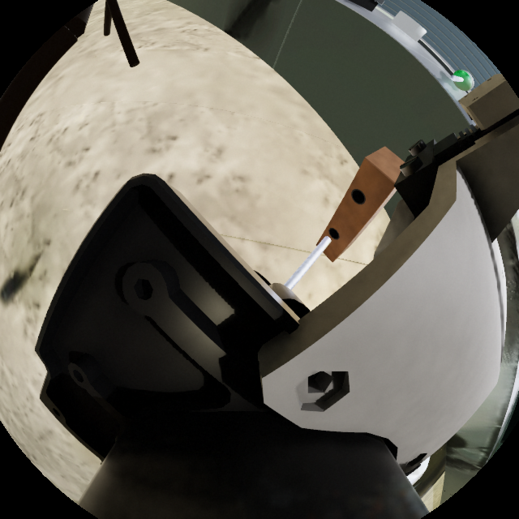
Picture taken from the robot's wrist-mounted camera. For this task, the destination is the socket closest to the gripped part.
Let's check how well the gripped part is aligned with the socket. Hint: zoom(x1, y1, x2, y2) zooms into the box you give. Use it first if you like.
zoom(270, 200, 370, 300)
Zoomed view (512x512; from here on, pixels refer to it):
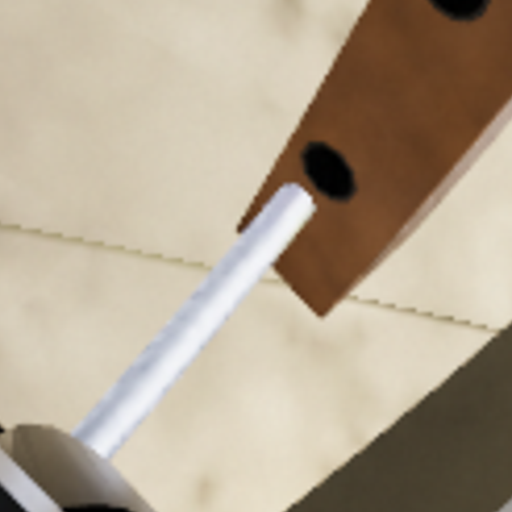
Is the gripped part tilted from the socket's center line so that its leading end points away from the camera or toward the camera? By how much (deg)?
5° away
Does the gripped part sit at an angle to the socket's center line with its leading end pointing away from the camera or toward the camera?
Away
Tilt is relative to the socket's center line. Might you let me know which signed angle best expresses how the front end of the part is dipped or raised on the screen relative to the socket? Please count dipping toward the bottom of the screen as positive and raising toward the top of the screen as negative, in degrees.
-9°
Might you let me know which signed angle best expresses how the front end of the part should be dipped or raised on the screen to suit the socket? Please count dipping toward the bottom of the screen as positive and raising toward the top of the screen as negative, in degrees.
+9°
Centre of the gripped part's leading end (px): [297, 199]
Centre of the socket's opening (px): [328, 172]
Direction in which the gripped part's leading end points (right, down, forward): [0.66, -0.65, 0.38]
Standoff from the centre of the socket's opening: 8.8 mm
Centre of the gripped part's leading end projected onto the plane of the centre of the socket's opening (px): [333, 169]
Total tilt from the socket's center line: 10°
